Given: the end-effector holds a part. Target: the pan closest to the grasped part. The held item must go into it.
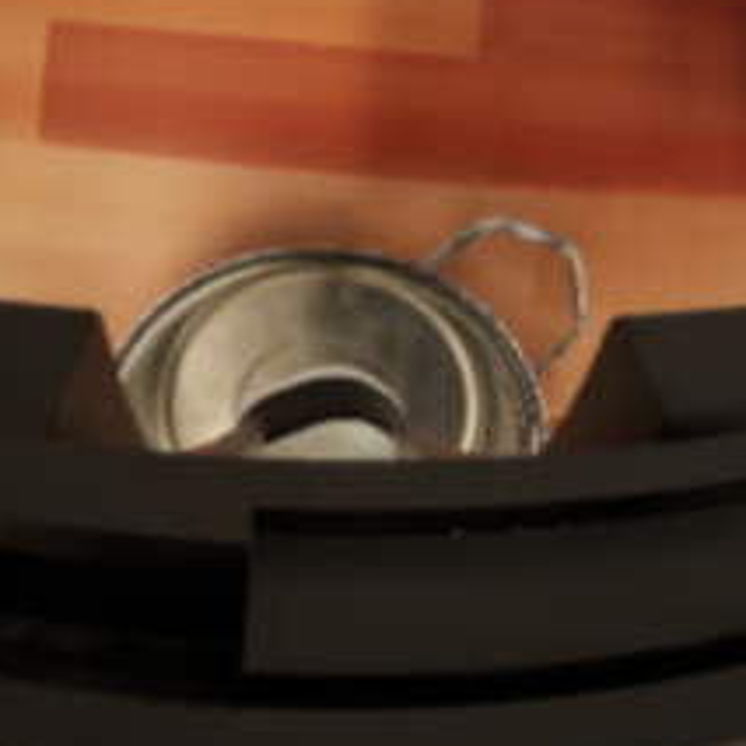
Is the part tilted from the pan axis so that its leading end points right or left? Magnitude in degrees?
1 degree left
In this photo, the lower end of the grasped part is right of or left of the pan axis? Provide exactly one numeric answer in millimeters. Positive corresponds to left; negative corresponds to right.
-1
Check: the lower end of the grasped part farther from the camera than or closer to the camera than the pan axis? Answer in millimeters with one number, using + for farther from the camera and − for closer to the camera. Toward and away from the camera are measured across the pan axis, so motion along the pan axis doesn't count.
-9
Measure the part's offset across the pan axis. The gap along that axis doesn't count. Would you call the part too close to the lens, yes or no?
Yes
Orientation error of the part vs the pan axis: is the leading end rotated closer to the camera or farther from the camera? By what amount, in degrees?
3 degrees closer
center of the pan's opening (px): [319, 468]
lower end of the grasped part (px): [322, 437]
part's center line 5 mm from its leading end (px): [323, 448]
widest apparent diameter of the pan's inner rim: 447 px
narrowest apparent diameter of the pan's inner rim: 386 px
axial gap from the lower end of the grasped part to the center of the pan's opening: 3 mm
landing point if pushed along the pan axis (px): [322, 431]
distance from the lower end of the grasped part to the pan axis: 9 mm
